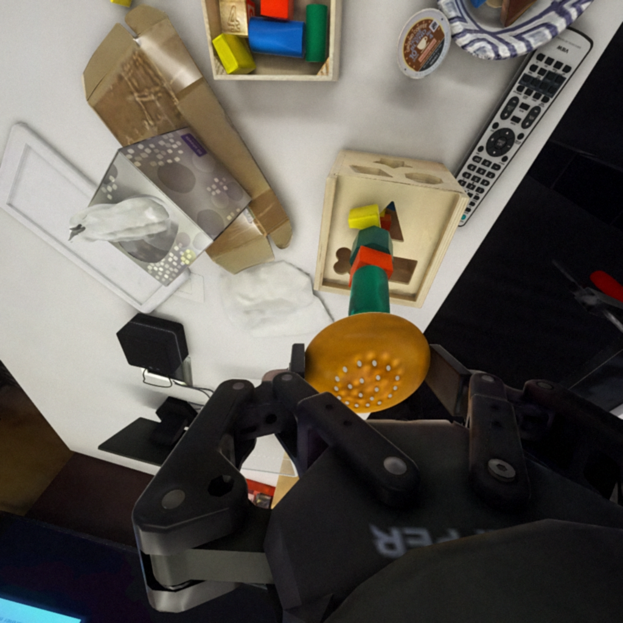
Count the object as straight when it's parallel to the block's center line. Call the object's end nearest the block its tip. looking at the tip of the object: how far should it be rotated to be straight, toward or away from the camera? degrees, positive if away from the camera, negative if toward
-3.0°
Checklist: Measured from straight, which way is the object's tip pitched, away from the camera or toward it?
The tip is pitched 3.0° away from the camera.
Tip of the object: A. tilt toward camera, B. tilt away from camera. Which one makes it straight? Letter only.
A
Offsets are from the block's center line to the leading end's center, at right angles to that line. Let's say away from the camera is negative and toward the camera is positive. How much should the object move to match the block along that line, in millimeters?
-10.8 mm
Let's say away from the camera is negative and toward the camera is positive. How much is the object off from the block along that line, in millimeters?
+10.8 mm
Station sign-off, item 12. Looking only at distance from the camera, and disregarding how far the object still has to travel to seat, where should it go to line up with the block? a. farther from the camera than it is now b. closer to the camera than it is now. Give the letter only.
a
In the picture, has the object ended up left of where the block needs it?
Yes
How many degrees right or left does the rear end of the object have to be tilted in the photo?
14.4° left.
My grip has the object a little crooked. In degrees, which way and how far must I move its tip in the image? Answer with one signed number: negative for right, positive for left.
-14.4°
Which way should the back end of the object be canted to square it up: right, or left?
It should be canted left.
